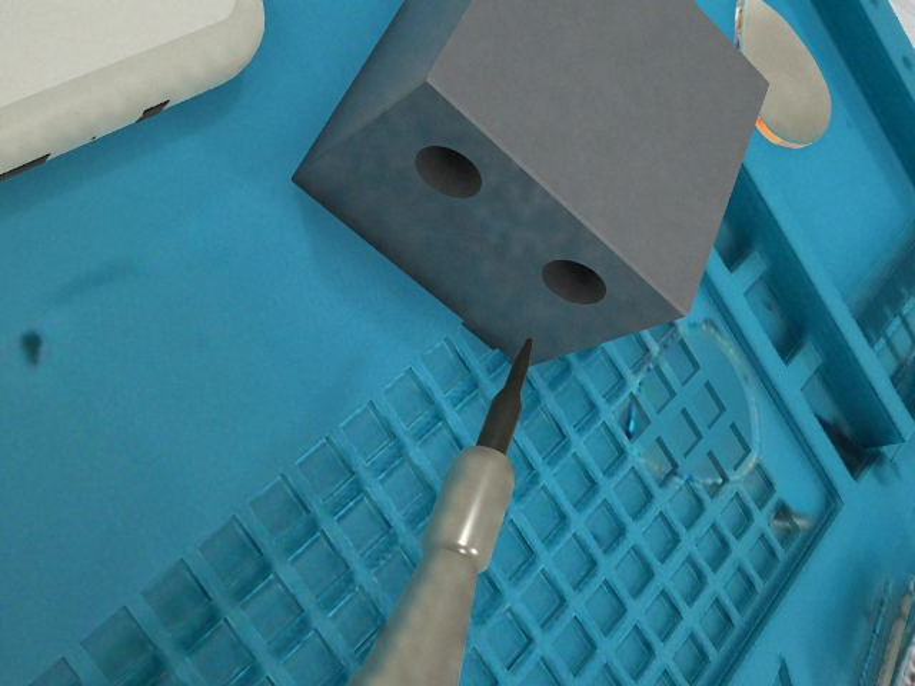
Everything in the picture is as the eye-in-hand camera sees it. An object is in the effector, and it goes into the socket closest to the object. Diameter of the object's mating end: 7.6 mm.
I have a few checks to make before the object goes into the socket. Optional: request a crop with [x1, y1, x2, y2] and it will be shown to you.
[390, 210, 710, 530]
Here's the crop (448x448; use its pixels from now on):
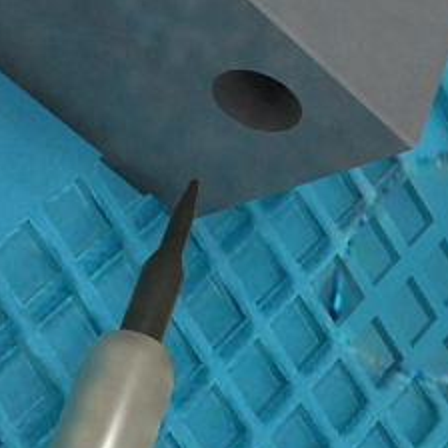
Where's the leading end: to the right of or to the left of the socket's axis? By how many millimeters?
2 mm left
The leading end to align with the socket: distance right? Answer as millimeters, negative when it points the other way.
2
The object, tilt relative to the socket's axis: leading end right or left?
left
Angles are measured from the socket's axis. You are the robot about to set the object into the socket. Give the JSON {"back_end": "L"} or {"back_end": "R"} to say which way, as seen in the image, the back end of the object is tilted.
{"back_end": "R"}
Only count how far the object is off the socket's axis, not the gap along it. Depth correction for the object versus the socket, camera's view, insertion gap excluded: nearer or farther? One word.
nearer
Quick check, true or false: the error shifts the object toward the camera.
False
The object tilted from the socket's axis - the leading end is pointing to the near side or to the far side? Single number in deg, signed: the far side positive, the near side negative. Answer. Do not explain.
5
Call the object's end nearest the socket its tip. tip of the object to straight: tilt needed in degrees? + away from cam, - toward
-5°
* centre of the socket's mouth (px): (256, 101)
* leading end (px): (195, 181)
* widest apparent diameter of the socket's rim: 96 px
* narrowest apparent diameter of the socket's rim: 55 px
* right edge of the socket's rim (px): (300, 120)
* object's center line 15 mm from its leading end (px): (145, 321)
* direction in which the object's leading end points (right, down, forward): [0.31, -0.76, 0.57]
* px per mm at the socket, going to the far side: 6.5
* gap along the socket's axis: 9 mm
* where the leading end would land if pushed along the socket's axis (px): (228, 104)
